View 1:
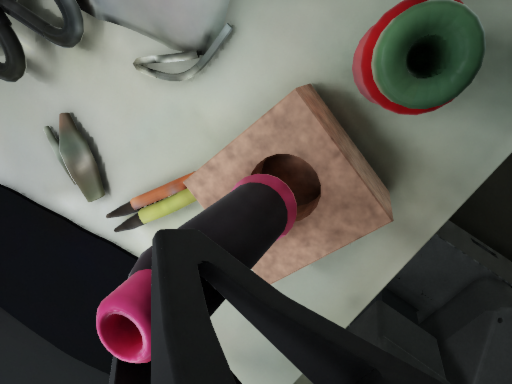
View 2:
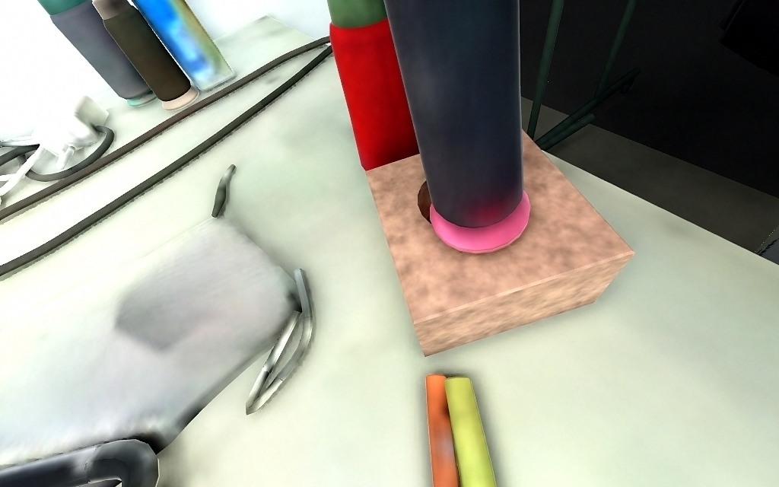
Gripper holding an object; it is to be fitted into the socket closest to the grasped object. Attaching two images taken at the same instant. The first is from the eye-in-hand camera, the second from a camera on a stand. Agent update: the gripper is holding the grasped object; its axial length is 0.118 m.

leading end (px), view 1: [262, 207]
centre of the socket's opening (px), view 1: [283, 189]
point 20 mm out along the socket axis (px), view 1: [274, 202]
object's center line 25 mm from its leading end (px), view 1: [247, 221]
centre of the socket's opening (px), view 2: [461, 196]
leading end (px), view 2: [477, 213]
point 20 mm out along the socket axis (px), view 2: [461, 162]
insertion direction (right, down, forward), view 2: [0.19, 0.56, 0.80]
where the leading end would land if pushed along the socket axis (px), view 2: [477, 219]
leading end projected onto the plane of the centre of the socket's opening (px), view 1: [264, 204]

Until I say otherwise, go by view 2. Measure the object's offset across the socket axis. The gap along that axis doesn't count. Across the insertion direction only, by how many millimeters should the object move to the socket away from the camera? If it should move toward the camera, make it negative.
+13.3 mm

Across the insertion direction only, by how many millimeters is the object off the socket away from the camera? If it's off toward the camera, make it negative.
-13.3 mm

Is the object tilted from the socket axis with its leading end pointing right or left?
right

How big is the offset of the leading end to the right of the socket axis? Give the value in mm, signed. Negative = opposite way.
7.3

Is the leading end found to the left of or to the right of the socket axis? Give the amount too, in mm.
7.3 mm right

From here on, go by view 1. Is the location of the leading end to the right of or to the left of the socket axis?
left

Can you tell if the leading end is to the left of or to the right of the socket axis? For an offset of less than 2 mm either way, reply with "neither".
left
